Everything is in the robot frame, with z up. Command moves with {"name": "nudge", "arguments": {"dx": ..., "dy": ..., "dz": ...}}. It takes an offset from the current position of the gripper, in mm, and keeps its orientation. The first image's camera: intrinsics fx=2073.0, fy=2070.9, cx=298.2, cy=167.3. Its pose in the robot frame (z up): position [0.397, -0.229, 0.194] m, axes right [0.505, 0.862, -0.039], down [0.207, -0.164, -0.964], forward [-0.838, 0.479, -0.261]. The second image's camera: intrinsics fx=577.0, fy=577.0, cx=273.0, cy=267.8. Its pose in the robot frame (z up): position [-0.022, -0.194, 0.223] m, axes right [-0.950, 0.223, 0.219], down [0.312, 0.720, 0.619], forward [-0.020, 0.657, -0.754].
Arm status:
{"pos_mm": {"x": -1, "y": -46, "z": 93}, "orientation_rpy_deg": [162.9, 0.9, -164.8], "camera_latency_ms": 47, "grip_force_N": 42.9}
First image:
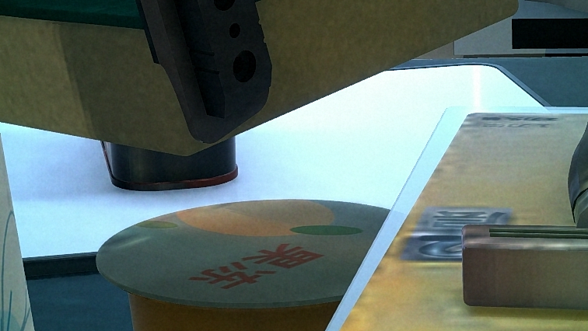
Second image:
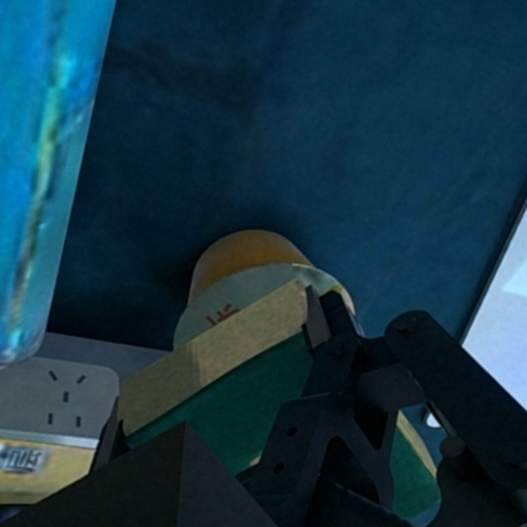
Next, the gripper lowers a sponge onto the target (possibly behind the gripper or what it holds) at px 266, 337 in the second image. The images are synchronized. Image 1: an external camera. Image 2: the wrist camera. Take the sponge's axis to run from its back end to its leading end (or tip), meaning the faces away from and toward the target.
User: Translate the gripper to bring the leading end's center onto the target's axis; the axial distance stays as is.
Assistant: {"name": "nudge", "arguments": {"dx": 0, "dy": 2, "dz": 0}}

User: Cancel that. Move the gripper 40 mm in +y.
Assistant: {"name": "nudge", "arguments": {"dx": 0, "dy": 40, "dz": 0}}
